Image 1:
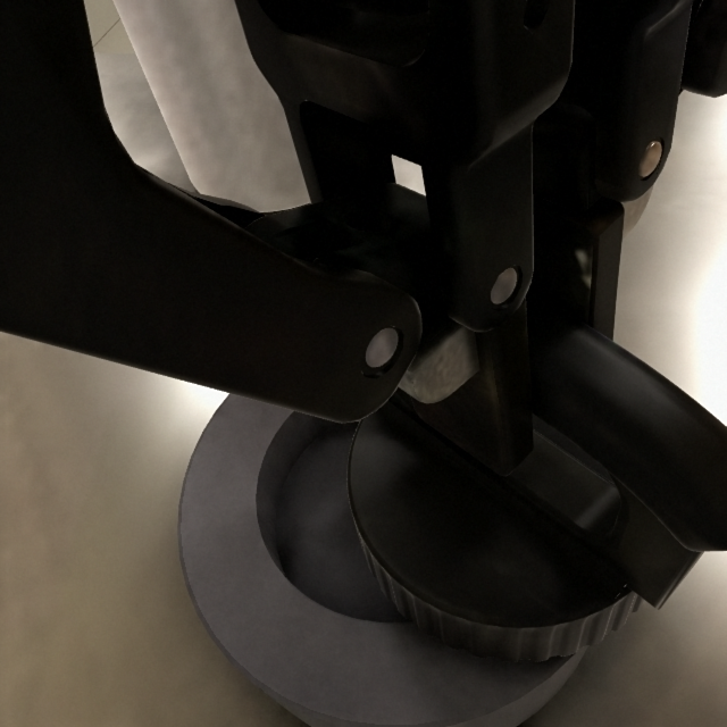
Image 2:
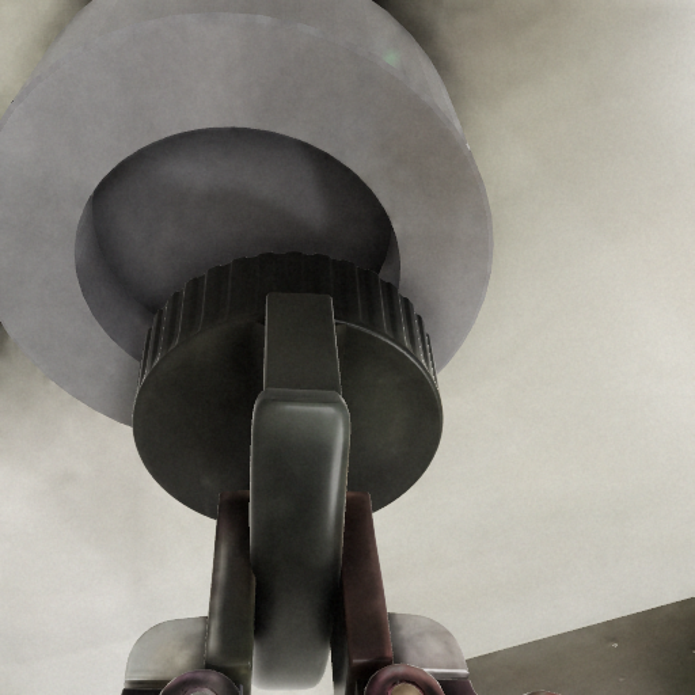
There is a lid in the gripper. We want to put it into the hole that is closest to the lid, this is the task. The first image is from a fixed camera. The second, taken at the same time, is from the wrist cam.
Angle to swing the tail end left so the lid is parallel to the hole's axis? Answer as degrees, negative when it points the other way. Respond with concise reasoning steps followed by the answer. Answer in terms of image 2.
Leading end at [289, 372]
50 mm back along its center line: [293, 544]
If it were straight, that would be at [289, 547]
The difference has a component of 3.2 px right
At about 5.25 px/mm, that's 3.2 / 5.25 = 0.6 mm
Its tail end leans asin(0.6 / 50) = 1° that way, so its leading end points left
Answer: 1
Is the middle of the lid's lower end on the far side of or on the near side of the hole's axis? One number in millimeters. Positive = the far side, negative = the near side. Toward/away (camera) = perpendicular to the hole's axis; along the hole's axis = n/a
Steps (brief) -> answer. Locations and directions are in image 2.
Image 2: leading end at [289, 372], hole at [240, 278]
Image 1: leading end at [505, 507], hole at [393, 478]
Let g be the gap along the axis, d the offset away from image 2's camera, and s the offset to the right in image 2
s ≈ 11.8 mm
In image 2 it looks 21.4 mm out along the axis: 0.58 g + 0.81 d - 0.05 s = 21.4
In image 1 it looks -12.3 mm out along the axis: 0.46 g - 0.74 d + 0.49 s = -12.3
Solving: g = 2.0 mm, d = 25.7 mm
Answer: 25.7
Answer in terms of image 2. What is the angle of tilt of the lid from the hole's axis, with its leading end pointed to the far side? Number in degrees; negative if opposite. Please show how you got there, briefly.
If it were straight, the lid would be seen about 42° from end-on
It's seen about 41° from end-on
Its tail end leans 42 - 41 = 1° to the near side, so its leading end points to the far side
Answer: 1
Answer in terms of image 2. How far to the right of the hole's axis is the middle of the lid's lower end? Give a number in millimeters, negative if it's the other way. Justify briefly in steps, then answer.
Leading end at [289, 372], hole at [240, 278]
Gap along the axis ≈ 1.9 mm
Pushed straight in, it lands at [289, 367]
Its miss has a component of 51.6 px right
Scale that way ≈ 4.35 px/mm
Offset = 51.6 / 4.35 = 11.9 mm
Answer: 11.9
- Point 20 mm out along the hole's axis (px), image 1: [383, 438]
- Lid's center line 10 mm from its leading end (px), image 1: [505, 487]
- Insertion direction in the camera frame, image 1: [0.14, 0.59, 0.79]
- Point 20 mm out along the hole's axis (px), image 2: [236, 336]
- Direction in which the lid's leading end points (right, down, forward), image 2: [-0.07, -0.63, 0.77]
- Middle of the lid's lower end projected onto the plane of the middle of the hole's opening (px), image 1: [504, 510]
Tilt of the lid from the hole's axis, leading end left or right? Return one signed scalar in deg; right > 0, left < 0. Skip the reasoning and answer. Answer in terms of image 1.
0
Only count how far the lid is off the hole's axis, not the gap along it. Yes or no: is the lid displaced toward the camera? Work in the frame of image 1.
Yes
